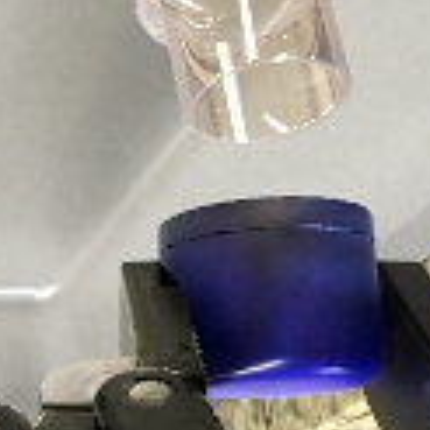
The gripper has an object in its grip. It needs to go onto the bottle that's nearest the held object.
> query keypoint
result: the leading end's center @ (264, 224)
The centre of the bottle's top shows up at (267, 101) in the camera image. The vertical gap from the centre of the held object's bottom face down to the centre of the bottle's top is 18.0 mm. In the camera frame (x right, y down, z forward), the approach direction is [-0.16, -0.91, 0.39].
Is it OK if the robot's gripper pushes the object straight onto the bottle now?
No. Swing the object's tail end 8° to the right and 8° nearer to the camera, pivoting on its leading end. Shift the object 4 mm to the right and 2 mm nearer to the camera. Then guide it straight on.
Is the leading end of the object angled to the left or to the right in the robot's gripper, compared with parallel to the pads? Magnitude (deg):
1° left
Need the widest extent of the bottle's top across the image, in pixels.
172
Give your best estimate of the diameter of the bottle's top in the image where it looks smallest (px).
82
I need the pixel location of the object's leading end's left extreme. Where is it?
(158, 232)
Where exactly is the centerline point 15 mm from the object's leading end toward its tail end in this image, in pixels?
(271, 328)
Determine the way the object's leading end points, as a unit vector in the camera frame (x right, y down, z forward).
[-0.04, -0.97, 0.24]
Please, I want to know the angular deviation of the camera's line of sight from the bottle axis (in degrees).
62
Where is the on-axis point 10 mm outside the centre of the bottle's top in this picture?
(281, 161)
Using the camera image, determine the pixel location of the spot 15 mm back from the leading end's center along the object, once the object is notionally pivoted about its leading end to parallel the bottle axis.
(285, 322)
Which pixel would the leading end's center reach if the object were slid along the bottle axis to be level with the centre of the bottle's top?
(240, 114)
